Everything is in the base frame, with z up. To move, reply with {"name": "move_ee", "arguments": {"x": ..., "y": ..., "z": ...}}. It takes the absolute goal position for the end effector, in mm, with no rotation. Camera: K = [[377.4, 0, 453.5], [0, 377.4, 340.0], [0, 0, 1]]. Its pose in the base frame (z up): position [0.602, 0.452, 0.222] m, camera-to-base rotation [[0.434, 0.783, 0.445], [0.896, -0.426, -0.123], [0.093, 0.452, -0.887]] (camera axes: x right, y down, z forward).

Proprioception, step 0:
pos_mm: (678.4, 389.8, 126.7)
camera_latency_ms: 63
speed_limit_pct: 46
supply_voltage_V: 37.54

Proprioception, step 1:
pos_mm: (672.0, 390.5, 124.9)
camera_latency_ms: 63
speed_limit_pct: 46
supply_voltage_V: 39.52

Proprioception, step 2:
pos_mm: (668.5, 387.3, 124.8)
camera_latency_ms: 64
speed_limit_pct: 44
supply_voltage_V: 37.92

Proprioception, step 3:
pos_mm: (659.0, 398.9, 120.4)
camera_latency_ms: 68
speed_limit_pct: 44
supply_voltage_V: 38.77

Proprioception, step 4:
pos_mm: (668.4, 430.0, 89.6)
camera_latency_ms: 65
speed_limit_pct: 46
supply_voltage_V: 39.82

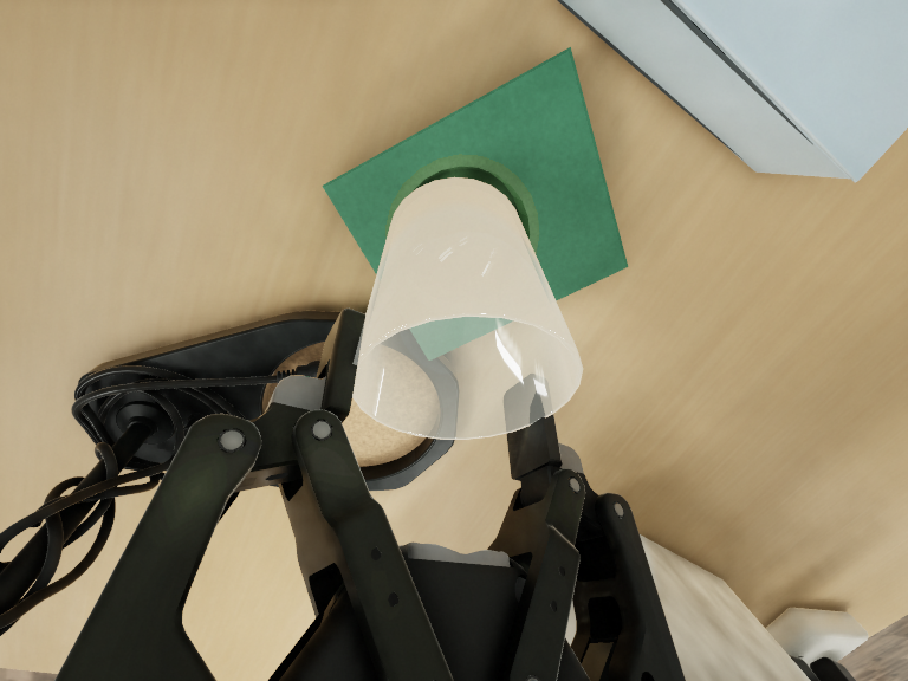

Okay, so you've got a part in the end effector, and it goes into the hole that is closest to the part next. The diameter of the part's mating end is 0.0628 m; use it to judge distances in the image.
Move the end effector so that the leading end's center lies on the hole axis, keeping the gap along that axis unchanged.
{"name": "move_ee", "arguments": {"x": 673.2, "y": 433.7, "z": 89.6}}
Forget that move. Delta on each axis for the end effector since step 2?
(-0.1, 42.7, -35.2)
